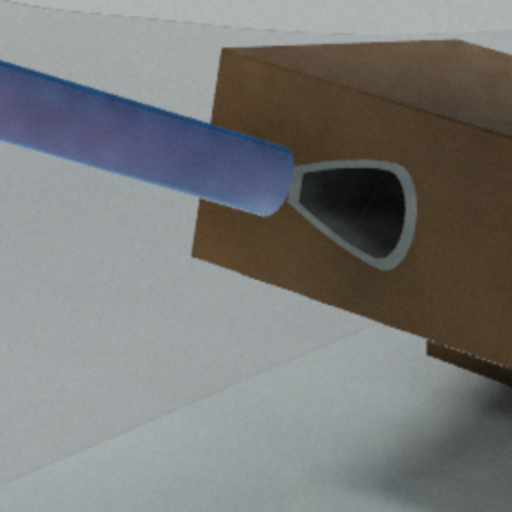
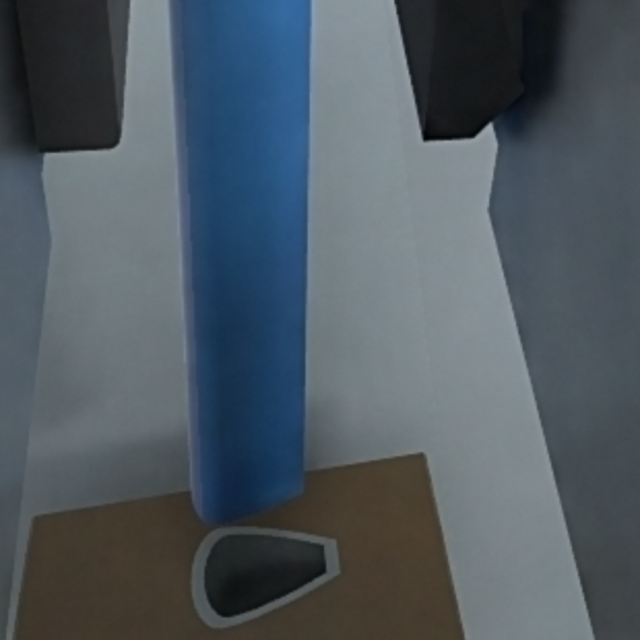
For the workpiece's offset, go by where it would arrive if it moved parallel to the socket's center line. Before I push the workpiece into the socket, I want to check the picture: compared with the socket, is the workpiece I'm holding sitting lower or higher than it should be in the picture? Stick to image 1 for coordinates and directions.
higher
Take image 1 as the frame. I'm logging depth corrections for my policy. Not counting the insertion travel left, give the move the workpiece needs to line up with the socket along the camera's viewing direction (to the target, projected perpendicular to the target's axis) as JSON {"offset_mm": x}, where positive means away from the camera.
{"offset_mm": 1.5}
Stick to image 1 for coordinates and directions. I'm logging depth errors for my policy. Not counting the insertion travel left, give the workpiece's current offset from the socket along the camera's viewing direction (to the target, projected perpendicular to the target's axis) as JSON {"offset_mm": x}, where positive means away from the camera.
{"offset_mm": -1.5}
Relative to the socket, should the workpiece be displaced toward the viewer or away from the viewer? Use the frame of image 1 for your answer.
Away from the viewer
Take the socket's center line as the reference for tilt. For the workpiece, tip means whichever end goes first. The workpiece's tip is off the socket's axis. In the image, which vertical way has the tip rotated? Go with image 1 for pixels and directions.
Down
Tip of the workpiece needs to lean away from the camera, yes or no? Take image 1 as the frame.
Yes
